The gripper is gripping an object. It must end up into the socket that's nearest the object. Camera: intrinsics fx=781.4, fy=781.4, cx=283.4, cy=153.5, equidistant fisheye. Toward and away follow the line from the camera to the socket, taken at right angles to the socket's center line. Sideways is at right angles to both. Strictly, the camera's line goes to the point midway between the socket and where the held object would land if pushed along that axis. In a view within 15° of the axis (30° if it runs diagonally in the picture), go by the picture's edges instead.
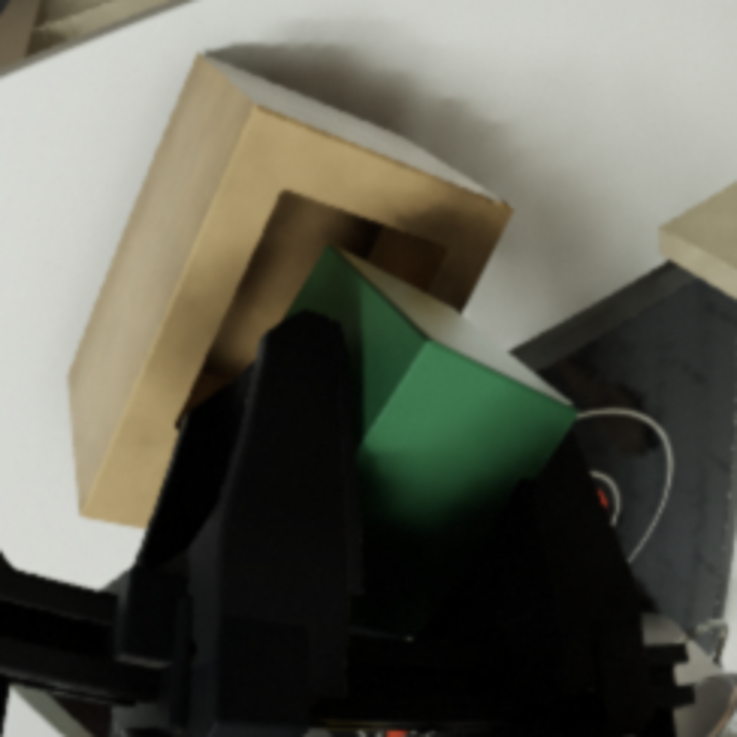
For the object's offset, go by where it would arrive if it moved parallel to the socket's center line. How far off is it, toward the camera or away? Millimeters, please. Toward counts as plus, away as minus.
-4.8 mm
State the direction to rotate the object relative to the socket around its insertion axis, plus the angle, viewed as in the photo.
counterclockwise, 8°
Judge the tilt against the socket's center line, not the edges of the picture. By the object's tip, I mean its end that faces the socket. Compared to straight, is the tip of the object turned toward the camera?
No
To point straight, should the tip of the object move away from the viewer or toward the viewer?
toward
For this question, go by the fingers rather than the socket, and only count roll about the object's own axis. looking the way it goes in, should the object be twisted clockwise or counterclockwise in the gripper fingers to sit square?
counterclockwise
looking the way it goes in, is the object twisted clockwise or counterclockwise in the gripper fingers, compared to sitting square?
clockwise
